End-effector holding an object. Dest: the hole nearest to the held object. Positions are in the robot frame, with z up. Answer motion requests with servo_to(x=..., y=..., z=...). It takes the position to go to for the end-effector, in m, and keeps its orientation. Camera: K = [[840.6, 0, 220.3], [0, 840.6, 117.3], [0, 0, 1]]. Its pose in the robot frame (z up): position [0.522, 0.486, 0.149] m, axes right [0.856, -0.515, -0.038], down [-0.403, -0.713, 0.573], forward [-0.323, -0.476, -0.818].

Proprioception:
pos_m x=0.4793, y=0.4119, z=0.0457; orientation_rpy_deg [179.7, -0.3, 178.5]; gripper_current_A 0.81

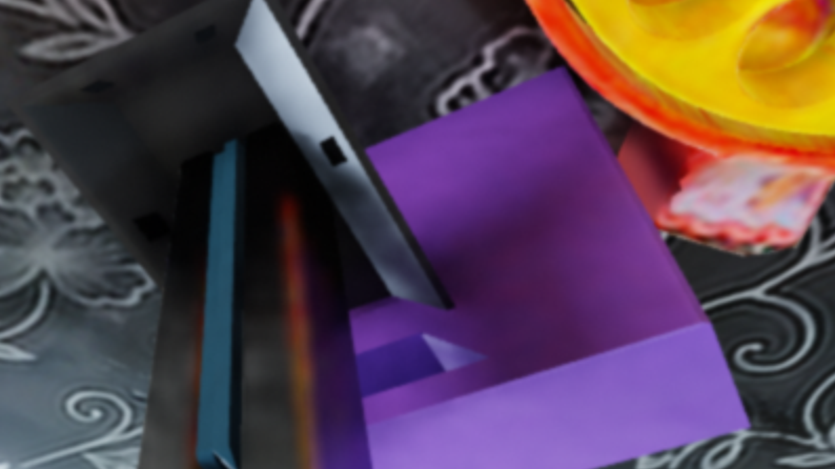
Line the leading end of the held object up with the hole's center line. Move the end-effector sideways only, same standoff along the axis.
servo_to(x=0.4816, y=0.4119, z=0.0546)
